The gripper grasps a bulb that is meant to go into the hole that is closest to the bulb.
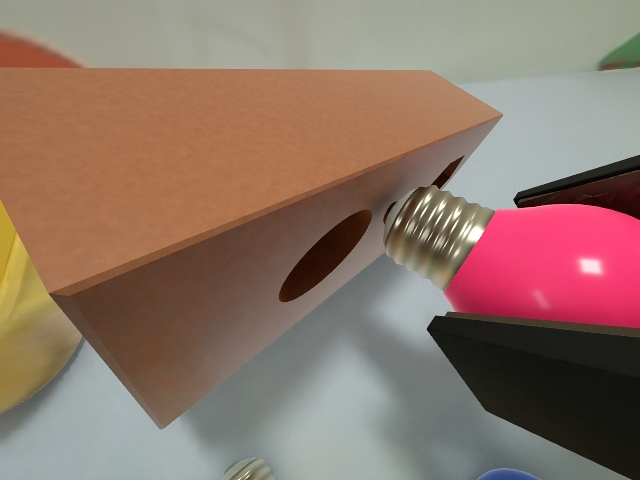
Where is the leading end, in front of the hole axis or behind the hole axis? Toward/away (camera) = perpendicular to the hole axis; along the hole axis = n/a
behind
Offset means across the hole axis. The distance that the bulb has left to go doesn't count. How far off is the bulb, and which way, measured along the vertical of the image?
22.4 mm toward the top
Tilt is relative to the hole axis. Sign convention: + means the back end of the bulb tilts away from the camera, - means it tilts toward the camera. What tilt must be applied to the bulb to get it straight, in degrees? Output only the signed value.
+6.4
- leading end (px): (387, 211)
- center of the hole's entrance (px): (328, 258)
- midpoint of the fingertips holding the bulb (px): (507, 286)
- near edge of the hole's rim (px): (306, 252)
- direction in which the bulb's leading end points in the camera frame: [-0.76, -0.49, 0.42]
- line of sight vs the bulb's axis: 74.1°
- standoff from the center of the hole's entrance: 2.0 mm
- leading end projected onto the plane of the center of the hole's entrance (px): (382, 207)
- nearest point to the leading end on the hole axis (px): (332, 262)
